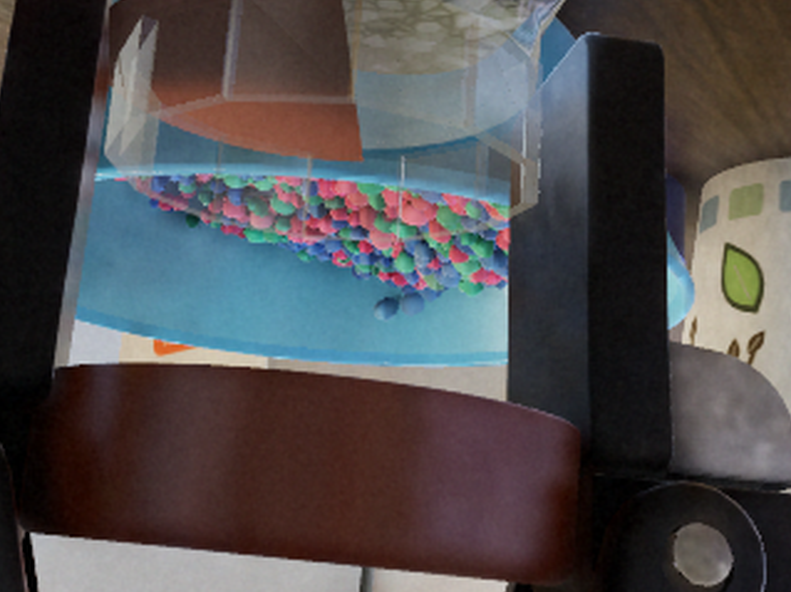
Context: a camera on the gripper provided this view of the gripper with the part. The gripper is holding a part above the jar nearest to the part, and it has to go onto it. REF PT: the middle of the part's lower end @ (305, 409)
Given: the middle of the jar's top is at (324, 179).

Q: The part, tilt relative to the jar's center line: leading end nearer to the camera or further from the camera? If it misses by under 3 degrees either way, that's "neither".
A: neither

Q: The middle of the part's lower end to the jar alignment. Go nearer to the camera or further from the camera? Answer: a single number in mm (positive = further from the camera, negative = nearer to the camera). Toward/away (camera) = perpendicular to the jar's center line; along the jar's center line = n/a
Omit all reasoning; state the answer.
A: 3.4
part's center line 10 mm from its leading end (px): (293, 531)
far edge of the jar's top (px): (319, 239)
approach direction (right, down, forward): [0.08, -0.97, 0.24]
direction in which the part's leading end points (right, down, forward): [0.09, -0.97, 0.21]
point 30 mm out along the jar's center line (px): (295, 517)
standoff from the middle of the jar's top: 21.3 mm
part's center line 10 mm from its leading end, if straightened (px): (294, 531)
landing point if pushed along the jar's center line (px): (326, 166)
